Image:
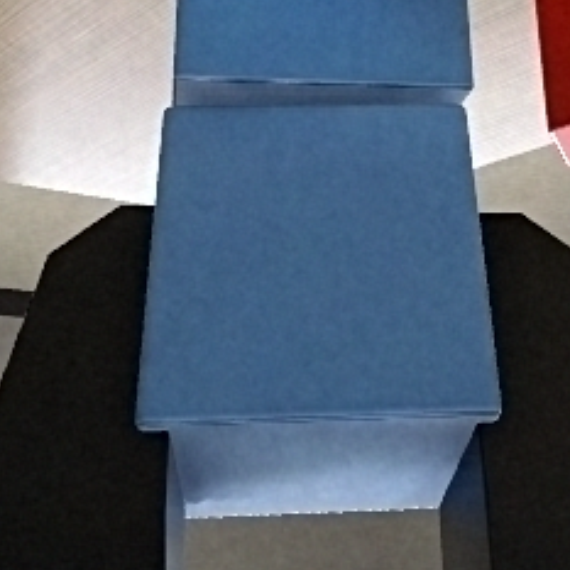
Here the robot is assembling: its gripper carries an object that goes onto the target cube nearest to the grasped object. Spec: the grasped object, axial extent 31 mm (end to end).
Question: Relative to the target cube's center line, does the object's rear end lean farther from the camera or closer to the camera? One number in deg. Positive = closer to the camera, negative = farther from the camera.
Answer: +14
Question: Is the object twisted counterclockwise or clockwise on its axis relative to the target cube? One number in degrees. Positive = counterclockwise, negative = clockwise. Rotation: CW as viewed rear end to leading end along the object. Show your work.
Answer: Across its leading end, its midline runs from (174, 178) to (450, 174)
Matched to the target cube, that would run from (174, 170) to (448, 181)
So it's rolled about 6° counterclockwise
Answer: +6
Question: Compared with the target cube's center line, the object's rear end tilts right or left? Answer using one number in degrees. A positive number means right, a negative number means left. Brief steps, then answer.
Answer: Leading end at (314, 176)
30 mm back along its center line: (317, 462)
If it were straight, that would be at (314, 475)
The difference has a component of 3.5 px right
At about 10.54 px/mm, that's 3.5 / 10.54 = 0.3 mm
Its rear end leans asin(0.3 / 30) = 1° that way, so its leading end points left
Answer: +1
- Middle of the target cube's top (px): (310, 131)
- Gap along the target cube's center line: 5.1 mm
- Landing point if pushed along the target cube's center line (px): (314, 131)
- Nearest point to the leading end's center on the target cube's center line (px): (310, 175)
